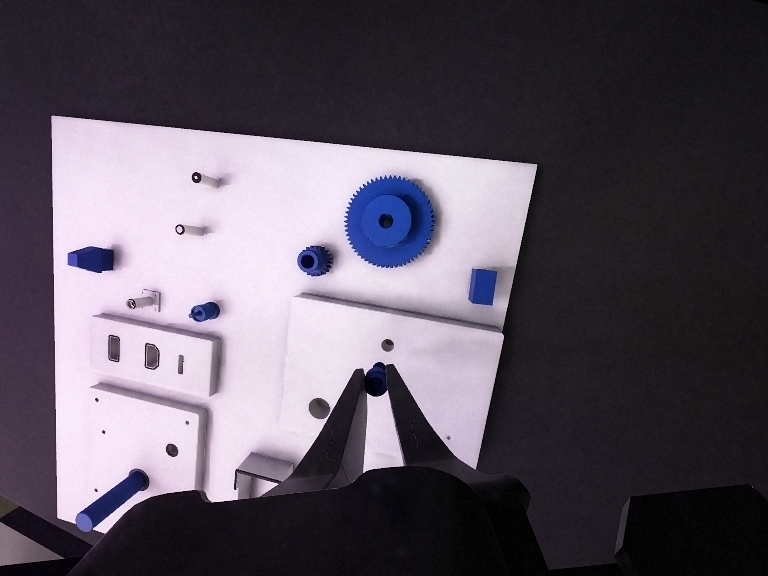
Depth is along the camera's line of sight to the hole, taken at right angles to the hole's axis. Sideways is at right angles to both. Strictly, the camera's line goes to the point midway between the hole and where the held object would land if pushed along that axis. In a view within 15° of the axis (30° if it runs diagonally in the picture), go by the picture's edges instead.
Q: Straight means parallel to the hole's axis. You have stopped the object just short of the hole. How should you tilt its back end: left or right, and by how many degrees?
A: Left, 3°
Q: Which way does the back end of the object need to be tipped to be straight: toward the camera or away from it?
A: The back end needs to be tipped away from the camera.
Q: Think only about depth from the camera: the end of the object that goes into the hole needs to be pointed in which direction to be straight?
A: Toward the camera
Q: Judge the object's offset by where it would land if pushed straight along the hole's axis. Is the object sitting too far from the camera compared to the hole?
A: Yes
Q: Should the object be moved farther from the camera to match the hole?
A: No
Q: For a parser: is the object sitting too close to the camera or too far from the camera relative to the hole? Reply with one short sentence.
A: It is too far from the camera.
